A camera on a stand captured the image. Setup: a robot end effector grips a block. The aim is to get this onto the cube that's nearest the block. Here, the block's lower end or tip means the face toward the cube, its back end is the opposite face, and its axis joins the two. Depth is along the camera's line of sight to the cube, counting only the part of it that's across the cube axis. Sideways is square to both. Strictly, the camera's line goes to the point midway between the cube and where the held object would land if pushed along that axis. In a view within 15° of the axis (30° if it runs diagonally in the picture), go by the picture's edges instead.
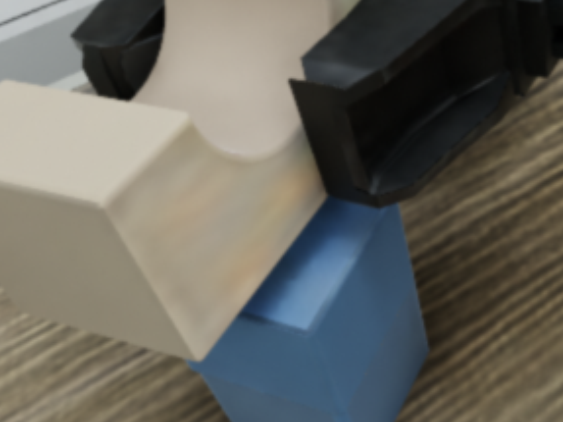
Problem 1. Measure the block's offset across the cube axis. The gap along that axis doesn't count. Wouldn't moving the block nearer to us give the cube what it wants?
Yes
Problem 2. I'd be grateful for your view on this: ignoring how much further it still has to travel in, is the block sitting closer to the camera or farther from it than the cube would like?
farther
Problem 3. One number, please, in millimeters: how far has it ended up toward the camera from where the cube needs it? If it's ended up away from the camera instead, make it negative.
-6 mm
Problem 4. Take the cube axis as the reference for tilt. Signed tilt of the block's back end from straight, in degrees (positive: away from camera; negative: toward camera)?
+9°
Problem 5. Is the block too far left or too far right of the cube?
left
